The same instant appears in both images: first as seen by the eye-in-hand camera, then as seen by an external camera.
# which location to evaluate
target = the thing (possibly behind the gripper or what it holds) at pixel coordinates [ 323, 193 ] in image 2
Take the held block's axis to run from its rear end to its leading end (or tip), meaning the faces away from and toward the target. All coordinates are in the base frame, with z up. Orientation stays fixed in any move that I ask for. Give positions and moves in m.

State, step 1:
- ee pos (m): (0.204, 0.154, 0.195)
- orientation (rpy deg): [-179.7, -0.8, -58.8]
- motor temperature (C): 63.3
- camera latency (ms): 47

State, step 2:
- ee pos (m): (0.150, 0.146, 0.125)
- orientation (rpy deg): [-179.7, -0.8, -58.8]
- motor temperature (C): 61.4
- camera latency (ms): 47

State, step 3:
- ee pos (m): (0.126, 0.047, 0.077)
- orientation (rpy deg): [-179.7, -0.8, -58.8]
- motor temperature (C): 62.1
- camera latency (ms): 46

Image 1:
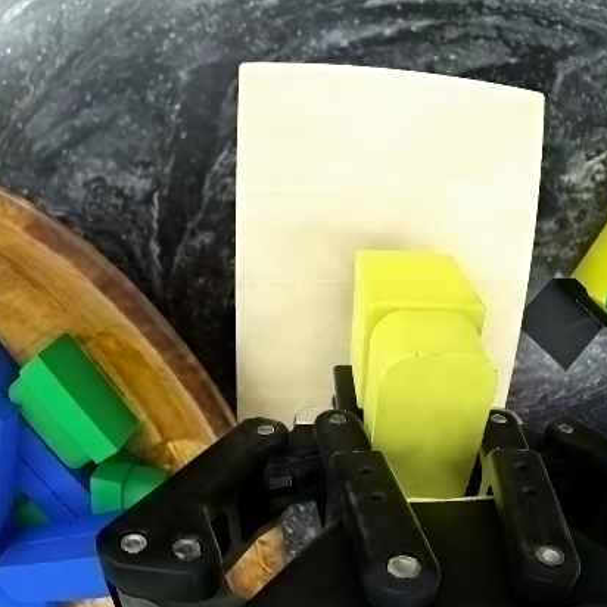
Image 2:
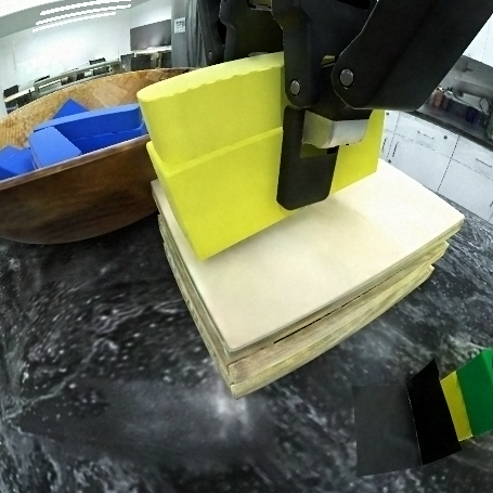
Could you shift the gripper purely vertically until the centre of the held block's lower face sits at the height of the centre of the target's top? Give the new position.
(0.126, 0.047, 0.067)
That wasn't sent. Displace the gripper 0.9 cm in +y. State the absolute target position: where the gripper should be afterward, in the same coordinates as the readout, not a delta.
(0.126, 0.056, 0.077)
